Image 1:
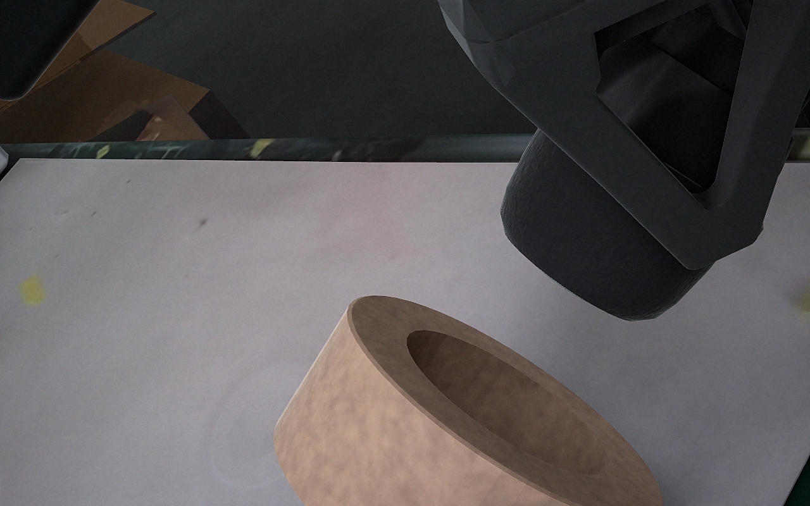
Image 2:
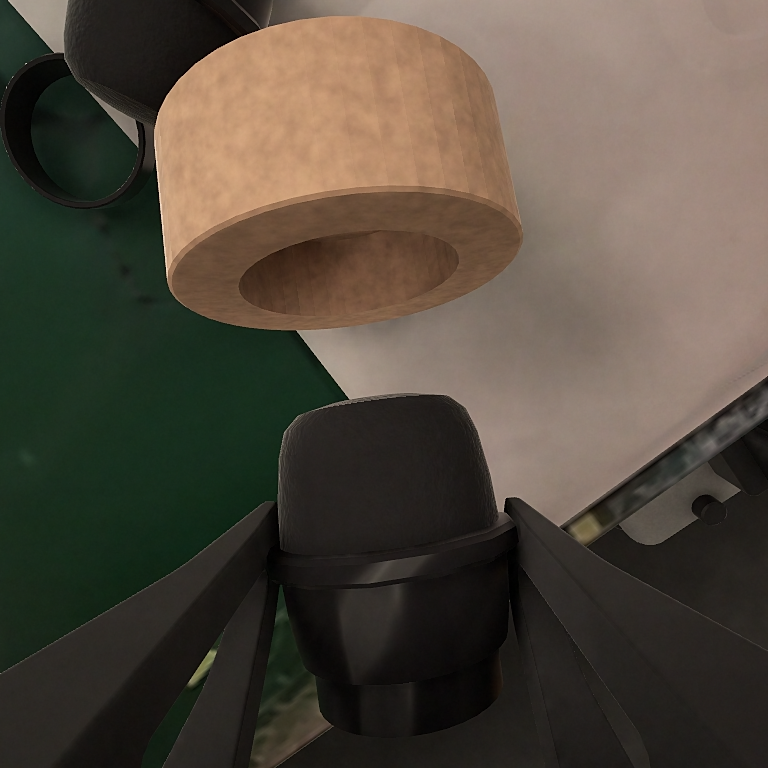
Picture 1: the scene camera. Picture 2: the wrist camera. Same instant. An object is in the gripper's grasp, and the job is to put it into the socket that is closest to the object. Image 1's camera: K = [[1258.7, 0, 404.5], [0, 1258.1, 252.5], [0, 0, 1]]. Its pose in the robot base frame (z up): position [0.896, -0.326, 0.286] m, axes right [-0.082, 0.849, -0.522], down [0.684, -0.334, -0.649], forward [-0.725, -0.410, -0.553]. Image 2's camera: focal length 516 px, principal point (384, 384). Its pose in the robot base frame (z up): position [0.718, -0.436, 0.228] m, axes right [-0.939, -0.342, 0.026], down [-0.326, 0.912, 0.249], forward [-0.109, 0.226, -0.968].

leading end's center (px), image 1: (564, 281)
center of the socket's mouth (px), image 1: (508, 399)
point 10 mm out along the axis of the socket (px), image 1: (533, 361)
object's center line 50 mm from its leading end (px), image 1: (707, 79)
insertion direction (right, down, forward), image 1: [-0.51, 0.83, 0.23]
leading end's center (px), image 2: (372, 398)
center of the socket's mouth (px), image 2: (350, 281)
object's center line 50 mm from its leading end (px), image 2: (404, 639)
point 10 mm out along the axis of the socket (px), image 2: (357, 322)
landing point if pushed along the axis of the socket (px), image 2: (353, 274)
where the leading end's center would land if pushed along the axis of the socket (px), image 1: (492, 391)
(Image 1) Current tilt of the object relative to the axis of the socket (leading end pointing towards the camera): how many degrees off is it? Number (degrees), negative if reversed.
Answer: 0
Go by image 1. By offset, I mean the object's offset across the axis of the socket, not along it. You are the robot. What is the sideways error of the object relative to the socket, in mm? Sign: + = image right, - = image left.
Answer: -3.8 mm
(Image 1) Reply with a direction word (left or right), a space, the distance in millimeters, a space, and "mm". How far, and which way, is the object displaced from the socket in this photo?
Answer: left 3.8 mm
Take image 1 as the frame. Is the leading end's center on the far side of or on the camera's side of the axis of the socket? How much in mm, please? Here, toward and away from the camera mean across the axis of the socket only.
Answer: camera's side, 1.7 mm
